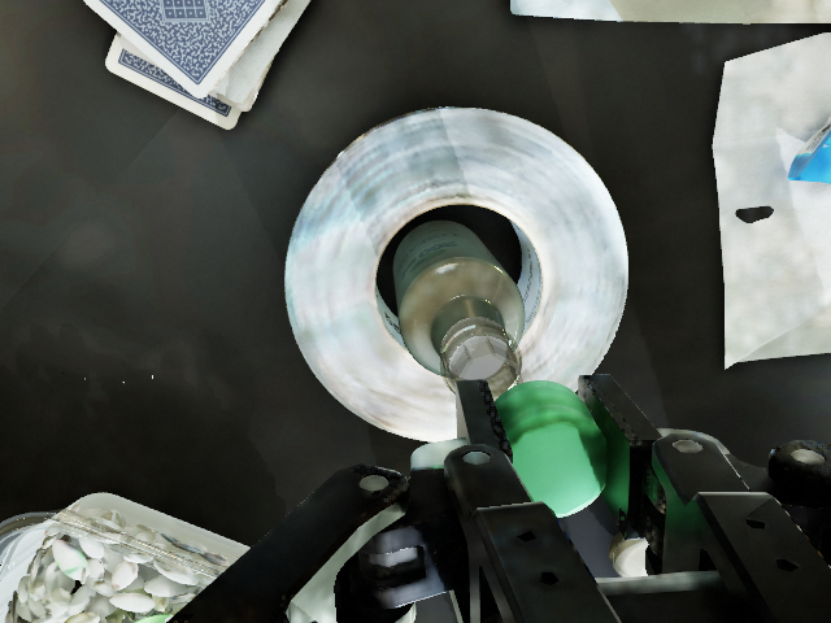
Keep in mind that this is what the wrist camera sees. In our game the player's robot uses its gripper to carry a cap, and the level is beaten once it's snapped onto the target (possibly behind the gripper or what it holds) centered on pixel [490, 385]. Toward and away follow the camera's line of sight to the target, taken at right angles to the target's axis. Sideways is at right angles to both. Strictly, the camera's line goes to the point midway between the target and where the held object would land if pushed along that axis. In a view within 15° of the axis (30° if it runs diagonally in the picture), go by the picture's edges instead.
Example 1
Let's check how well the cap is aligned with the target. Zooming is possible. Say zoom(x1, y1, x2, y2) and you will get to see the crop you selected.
zoom(400, 240, 660, 500)
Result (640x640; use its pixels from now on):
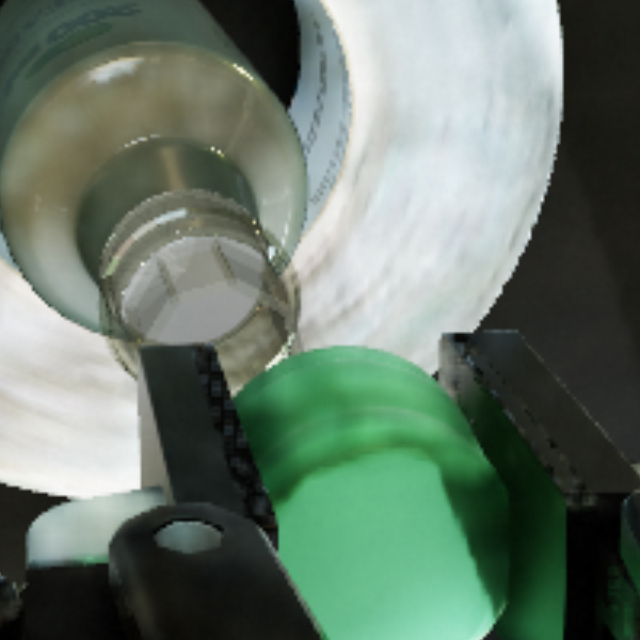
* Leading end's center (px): (335, 463)
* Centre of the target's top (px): (222, 359)
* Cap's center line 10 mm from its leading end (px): (358, 517)
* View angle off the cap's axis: 31°
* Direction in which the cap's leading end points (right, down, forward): [-0.05, -0.33, 0.94]
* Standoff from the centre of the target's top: 39 mm
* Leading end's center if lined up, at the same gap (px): (286, 512)
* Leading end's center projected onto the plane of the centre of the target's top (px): (262, 318)
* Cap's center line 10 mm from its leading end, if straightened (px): (359, 512)
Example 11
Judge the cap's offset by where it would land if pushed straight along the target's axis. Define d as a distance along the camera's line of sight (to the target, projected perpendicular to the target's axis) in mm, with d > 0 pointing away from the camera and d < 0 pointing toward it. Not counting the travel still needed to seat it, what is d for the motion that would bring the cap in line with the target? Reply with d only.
3
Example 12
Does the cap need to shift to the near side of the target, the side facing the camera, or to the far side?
far
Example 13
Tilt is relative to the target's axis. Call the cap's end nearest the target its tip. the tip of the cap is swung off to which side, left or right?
right
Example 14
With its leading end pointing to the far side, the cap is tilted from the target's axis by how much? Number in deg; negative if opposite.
-3
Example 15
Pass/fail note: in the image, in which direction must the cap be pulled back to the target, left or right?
Left
